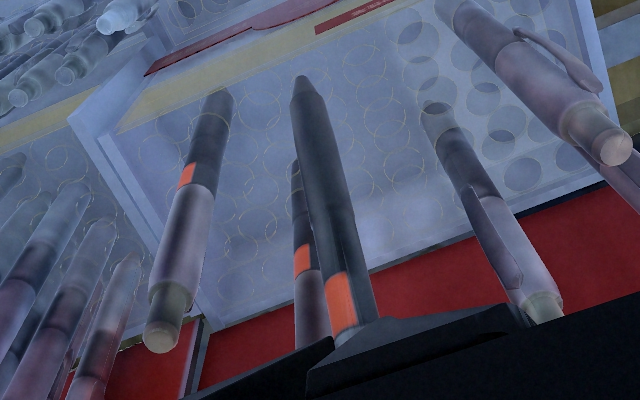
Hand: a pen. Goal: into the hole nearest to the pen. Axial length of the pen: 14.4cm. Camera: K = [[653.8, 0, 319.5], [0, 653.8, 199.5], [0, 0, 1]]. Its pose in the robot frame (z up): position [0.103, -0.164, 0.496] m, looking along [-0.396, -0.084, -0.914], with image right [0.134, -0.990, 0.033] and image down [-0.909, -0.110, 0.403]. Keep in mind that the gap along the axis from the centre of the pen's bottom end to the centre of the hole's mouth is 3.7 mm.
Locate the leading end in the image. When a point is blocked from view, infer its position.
x=301, y=78
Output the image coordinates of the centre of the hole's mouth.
x=311, y=89
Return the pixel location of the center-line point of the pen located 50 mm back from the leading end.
x=327, y=198
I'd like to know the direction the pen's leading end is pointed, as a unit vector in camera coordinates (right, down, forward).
[-0.15, -0.70, 0.70]
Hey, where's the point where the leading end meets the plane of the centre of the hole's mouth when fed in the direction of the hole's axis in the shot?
x=300, y=75
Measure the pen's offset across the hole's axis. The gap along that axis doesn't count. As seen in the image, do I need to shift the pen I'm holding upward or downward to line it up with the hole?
downward
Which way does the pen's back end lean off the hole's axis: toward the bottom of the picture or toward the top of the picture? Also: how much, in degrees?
Down, 21 degrees
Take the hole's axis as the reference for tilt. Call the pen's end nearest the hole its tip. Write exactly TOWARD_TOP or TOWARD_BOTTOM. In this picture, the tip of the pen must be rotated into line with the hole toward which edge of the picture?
TOWARD_BOTTOM
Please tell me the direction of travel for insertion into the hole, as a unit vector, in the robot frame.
[0.00, 0.00, -1.00]
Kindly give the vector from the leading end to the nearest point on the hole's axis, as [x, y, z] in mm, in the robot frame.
[-3.8, -3.6, 0.0]
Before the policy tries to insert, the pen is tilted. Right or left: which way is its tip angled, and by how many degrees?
Left, 7 degrees
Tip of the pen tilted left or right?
Left
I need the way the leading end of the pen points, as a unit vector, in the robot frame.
[0.34, 0.16, -0.92]
